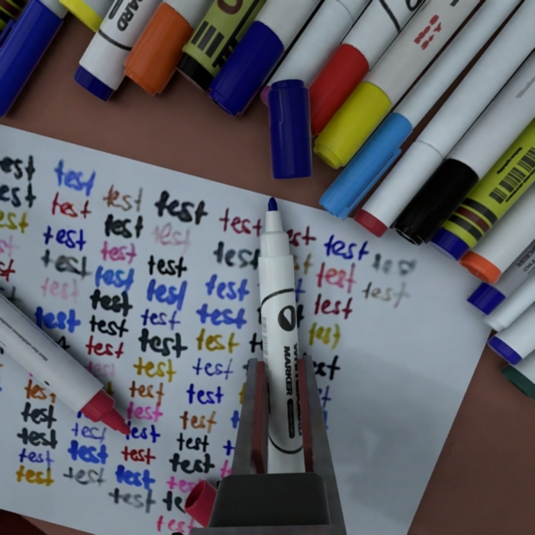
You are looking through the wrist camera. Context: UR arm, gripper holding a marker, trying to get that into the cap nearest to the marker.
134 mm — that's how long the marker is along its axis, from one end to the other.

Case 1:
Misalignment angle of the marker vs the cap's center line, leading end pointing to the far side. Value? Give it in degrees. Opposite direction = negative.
14

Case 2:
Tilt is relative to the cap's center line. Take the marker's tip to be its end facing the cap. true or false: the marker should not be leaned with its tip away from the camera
true

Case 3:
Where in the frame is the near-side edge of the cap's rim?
(292, 178)

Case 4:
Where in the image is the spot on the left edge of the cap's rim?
(275, 178)

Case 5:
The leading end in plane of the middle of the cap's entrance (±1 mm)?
no

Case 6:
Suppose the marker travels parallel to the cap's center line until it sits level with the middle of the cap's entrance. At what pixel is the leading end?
(270, 178)

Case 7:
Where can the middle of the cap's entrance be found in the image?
(292, 177)

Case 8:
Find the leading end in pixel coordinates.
(272, 196)

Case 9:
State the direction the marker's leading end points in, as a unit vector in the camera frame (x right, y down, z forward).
[-0.06, -1.00, -0.03]

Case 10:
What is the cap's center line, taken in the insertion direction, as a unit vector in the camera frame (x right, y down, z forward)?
[-0.07, -0.96, -0.27]

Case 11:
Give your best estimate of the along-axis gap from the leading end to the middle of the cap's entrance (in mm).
8

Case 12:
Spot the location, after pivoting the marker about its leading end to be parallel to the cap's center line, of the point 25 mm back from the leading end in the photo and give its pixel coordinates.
(275, 250)

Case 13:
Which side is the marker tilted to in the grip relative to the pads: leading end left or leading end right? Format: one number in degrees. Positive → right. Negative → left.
1

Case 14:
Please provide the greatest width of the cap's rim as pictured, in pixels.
33

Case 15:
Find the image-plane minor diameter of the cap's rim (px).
1
